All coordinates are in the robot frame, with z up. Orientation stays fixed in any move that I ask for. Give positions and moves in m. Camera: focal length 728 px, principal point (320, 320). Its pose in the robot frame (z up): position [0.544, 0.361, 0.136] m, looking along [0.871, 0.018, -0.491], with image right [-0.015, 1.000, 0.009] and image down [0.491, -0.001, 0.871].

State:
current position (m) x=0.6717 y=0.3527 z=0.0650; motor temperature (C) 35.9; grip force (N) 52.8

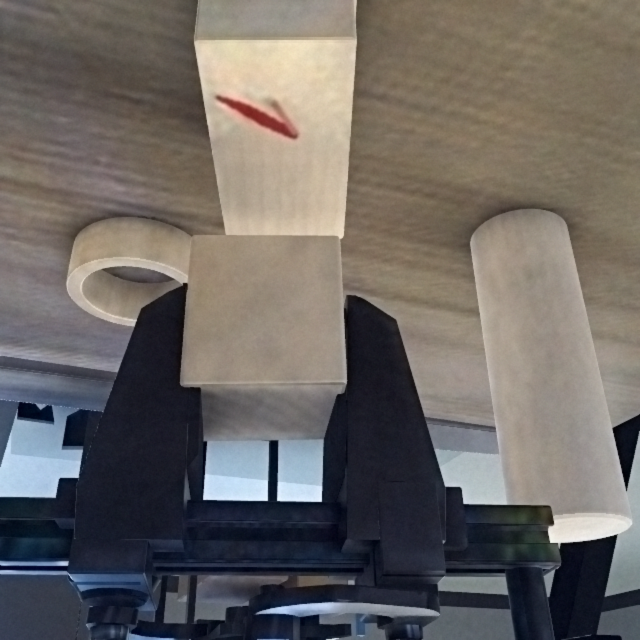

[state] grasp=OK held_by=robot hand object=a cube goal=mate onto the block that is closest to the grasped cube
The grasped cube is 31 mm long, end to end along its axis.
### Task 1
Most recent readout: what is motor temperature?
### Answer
35.9 C
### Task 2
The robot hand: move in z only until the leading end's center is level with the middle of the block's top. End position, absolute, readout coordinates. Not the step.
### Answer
x=0.6717 y=0.3527 z=0.0418
